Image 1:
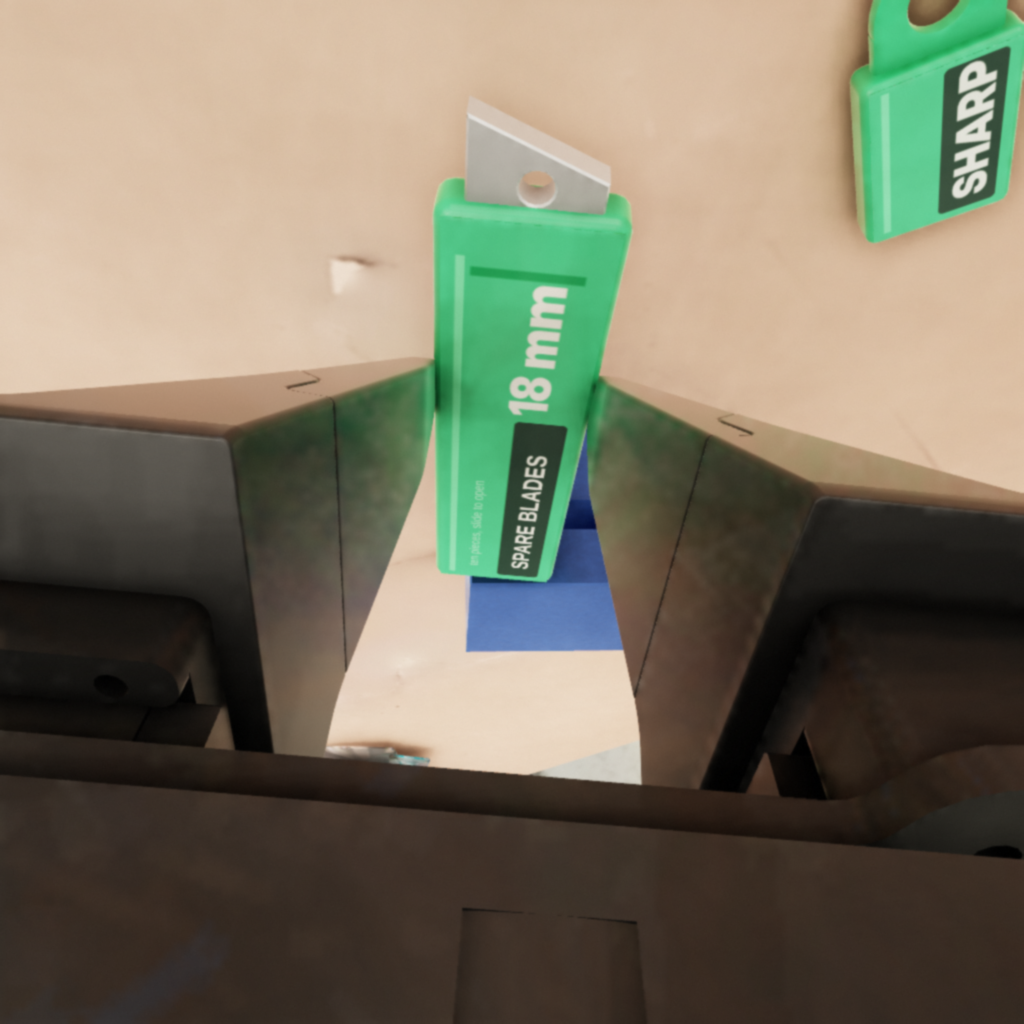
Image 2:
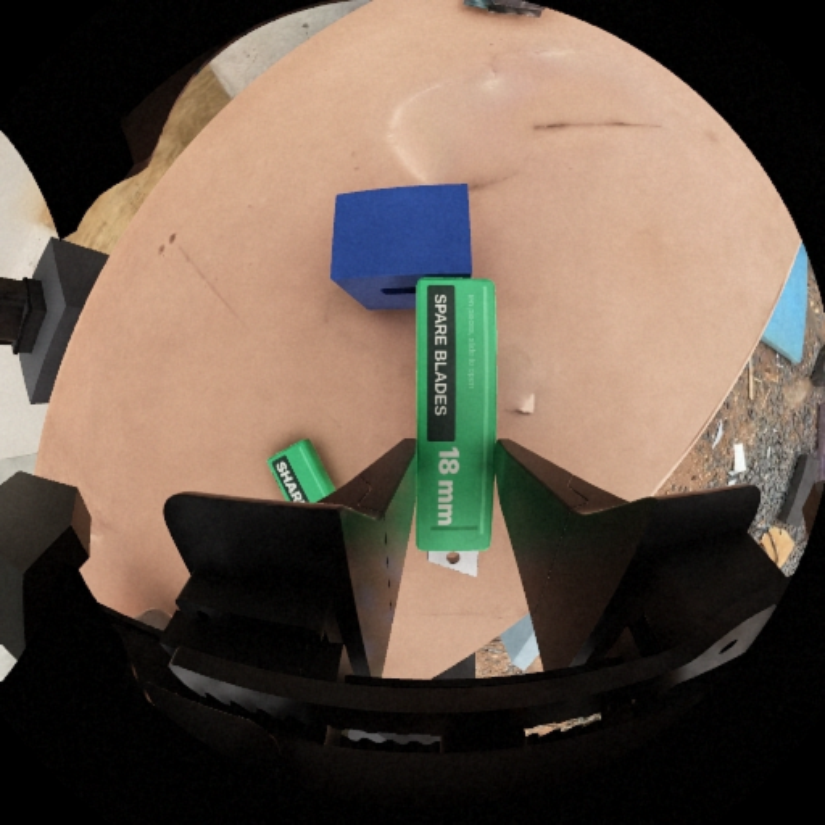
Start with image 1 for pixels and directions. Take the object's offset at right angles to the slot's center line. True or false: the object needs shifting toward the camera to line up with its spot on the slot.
False
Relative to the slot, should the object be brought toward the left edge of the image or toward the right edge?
It should be brought toward the right edge.
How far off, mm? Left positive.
12.1 mm
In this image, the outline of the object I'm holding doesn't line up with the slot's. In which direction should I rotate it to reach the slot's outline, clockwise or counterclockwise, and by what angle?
Counterclockwise, 6°.
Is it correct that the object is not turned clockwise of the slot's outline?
No
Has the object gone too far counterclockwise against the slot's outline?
No
